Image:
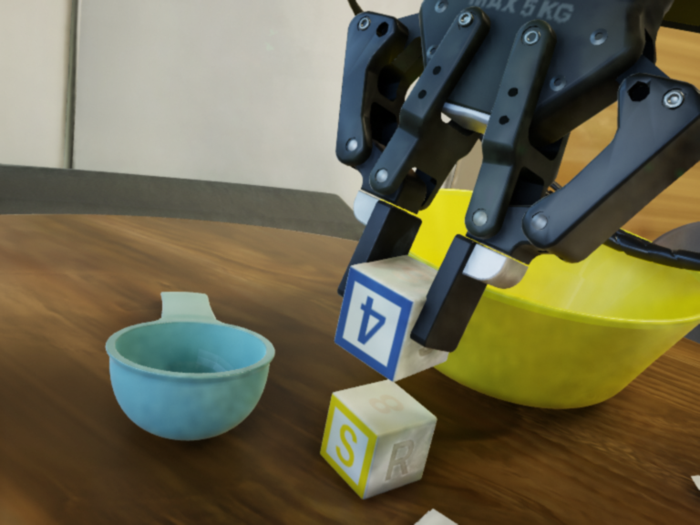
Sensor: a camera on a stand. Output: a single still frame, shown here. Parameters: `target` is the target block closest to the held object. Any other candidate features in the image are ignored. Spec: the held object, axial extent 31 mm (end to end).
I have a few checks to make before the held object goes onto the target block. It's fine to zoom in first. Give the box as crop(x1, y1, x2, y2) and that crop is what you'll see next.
crop(220, 230, 490, 500)
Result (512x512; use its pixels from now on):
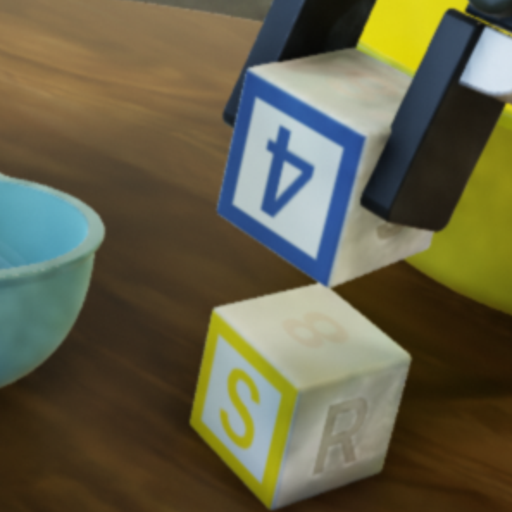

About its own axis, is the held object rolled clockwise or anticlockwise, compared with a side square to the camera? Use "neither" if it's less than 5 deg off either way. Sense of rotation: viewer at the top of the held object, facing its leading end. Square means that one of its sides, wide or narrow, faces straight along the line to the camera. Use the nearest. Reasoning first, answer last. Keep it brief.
Across its leading end, its midline runs from (267, 197) to (382, 270)
Square to the camera, that would run from (246, 213) to (399, 251)
So it's rolled about 36° clockwise
=> clockwise

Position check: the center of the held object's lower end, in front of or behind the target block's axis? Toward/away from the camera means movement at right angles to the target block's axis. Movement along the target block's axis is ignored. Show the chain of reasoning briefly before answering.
Leading end at (322, 232), target block at (312, 330)
Gap along the axis ≈ 25.6 mm
Pushed straight on, it lands at (297, 345)
Its miss has a component of 18.4 px toward the viewer
Scale that way ≈ 2.75 px/mm
Offset = 18.4 / 2.75 = 6.7 mm
=> in front

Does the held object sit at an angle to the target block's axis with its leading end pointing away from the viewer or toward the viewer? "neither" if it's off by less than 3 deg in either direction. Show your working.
If it were straight, the held object would be seen about 62° from end-on
It's seen about 62° from end-on
Its top leans 62 - 62 = 0°
=> neither

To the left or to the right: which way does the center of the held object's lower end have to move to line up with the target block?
right

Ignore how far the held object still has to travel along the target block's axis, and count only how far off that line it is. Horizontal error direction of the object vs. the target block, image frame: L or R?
L

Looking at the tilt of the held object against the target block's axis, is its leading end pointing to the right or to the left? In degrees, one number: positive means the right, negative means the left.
-1

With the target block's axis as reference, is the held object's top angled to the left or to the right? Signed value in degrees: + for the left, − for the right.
-1

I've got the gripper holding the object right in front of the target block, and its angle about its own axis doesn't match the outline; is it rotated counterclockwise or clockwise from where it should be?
It's rotated 9° counterclockwise from where it should be.

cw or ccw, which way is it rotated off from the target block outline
ccw
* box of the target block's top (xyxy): [210, 279, 415, 390]
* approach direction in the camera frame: [-0.17, 0.91, 0.36]
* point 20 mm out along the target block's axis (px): (331, 244)
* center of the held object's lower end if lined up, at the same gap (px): (337, 219)
